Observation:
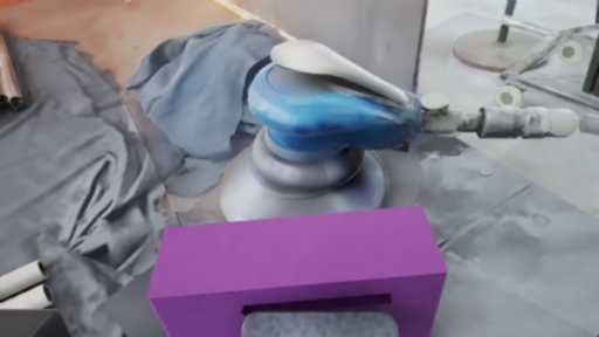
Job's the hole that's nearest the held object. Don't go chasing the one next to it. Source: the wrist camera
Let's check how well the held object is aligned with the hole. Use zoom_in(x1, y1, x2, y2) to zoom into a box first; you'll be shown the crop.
zoom_in(210, 17, 530, 337)
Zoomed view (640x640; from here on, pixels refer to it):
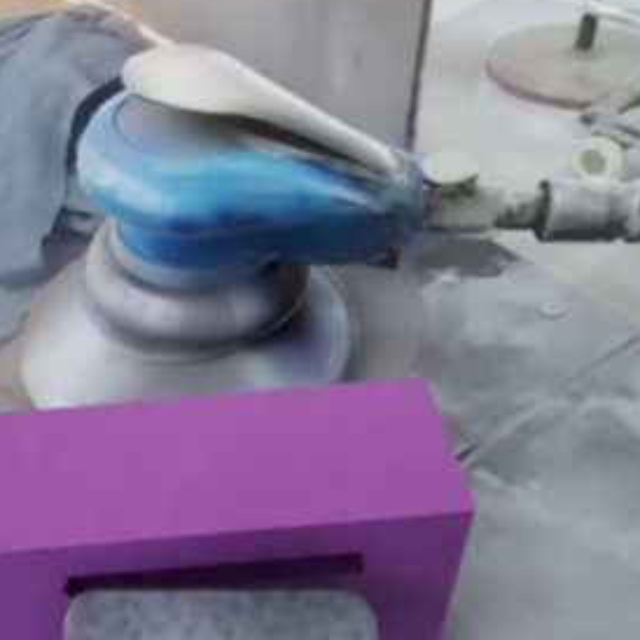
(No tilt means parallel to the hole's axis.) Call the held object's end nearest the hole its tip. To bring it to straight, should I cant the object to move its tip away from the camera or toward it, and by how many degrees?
Tip away from the camera, 10.4°
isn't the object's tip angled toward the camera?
yes
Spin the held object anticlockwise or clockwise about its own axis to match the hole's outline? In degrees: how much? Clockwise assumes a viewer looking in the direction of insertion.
anticlockwise, 0.8°
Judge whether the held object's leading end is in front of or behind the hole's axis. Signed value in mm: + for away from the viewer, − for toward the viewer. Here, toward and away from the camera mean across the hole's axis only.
0
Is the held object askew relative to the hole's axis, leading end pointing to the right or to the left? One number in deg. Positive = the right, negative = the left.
4.8
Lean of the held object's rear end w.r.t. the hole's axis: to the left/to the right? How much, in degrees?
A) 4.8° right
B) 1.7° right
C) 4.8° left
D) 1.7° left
C
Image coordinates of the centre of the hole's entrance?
(216, 574)
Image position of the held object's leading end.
(218, 585)
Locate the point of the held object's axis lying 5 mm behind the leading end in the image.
(218, 611)
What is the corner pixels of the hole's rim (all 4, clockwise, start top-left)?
(58, 578), (371, 550), (368, 571), (64, 598)
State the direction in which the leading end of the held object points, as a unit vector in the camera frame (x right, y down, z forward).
[0.01, -0.77, 0.63]
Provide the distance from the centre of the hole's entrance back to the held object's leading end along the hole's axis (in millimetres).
3 mm
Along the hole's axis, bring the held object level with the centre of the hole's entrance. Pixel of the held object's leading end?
(217, 574)
